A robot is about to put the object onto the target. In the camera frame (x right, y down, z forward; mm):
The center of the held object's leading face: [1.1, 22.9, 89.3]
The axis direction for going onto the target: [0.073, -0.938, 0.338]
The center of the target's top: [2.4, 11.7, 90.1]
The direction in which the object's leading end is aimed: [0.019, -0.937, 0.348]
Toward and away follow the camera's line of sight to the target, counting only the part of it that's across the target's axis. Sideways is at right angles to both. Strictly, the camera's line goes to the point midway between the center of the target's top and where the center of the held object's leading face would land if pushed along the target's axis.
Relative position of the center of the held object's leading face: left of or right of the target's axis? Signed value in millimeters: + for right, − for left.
-0.5
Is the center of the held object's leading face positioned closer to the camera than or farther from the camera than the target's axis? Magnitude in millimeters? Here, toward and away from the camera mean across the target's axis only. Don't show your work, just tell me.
3.0 mm farther
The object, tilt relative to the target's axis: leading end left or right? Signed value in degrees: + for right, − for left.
-3
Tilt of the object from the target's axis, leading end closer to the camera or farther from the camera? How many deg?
1° farther
